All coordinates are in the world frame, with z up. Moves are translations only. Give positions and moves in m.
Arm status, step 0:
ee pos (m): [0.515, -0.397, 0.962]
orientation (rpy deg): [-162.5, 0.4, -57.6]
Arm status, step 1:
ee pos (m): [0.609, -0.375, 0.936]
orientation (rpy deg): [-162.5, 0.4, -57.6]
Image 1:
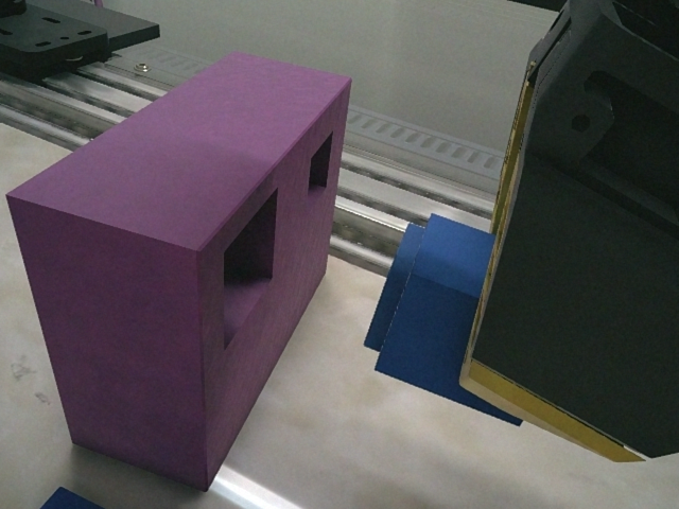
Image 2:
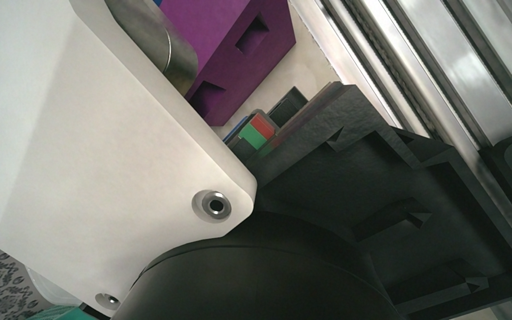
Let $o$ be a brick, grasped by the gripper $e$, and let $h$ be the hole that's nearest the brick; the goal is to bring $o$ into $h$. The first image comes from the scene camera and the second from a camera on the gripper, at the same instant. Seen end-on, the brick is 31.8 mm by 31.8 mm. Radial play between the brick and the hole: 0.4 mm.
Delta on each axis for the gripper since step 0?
[0.094, 0.022, -0.026]

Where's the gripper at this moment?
[0.609, -0.375, 0.936]
